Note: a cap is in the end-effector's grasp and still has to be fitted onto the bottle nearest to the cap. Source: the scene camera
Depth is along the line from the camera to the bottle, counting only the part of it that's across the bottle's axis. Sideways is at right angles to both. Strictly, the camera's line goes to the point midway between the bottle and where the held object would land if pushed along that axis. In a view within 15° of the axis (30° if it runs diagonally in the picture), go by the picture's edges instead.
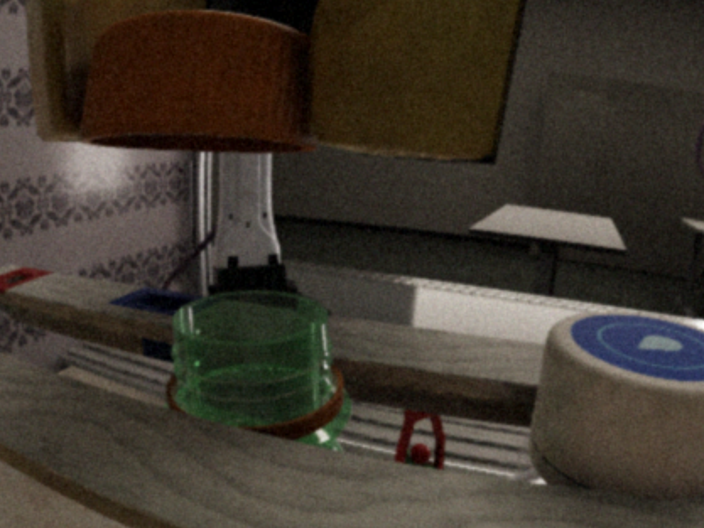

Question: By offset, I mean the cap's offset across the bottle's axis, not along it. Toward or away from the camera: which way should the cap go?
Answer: Away from the camera
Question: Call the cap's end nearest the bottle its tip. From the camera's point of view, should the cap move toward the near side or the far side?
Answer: Toward the far side.
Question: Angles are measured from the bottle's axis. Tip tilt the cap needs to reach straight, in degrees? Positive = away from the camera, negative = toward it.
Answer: +5.0°
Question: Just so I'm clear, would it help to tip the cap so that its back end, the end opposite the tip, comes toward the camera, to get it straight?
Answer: Yes
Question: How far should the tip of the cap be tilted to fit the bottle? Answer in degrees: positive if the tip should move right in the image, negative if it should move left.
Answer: +2.9°
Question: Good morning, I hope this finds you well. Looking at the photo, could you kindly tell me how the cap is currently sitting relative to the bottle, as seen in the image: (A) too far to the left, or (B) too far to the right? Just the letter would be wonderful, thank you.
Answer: A
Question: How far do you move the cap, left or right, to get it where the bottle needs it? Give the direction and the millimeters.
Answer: 7.1 mm right
